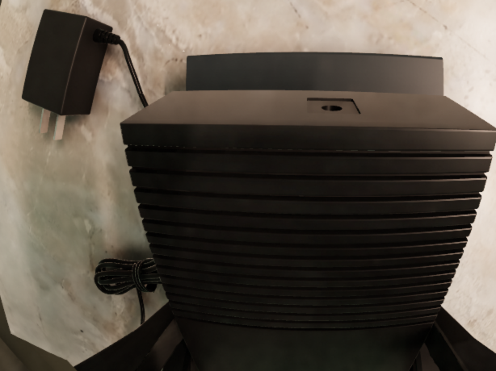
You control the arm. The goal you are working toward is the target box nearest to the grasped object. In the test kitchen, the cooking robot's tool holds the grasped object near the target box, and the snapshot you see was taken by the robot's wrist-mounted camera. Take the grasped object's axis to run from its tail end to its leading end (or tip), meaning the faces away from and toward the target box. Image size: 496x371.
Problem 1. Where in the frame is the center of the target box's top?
(314,255)
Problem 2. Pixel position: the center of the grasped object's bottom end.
(304,298)
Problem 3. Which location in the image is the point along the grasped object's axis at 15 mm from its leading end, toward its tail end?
(303,333)
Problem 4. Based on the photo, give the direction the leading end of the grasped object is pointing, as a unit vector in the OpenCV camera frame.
[0.03, -0.36, 0.93]
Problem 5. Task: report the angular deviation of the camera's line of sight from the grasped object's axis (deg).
49.8
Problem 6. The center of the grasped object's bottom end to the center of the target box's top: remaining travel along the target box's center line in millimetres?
22.5 mm
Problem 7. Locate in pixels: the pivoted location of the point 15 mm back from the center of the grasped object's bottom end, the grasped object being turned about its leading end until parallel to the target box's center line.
(304,324)
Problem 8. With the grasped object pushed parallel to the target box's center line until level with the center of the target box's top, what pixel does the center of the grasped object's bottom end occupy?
(304,268)
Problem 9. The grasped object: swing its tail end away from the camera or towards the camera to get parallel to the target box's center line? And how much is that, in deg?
16.3° towards
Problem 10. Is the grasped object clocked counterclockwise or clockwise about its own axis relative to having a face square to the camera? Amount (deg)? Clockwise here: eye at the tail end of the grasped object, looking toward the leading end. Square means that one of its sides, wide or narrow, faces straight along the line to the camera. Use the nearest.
0.5° clockwise
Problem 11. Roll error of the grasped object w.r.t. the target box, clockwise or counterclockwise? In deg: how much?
0.8° clockwise
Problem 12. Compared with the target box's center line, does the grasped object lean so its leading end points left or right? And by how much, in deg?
1.1° right
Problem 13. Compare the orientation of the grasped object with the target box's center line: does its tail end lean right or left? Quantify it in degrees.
1.1° left
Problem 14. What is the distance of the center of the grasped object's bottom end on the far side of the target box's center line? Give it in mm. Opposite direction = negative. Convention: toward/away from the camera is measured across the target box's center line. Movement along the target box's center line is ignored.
5.9
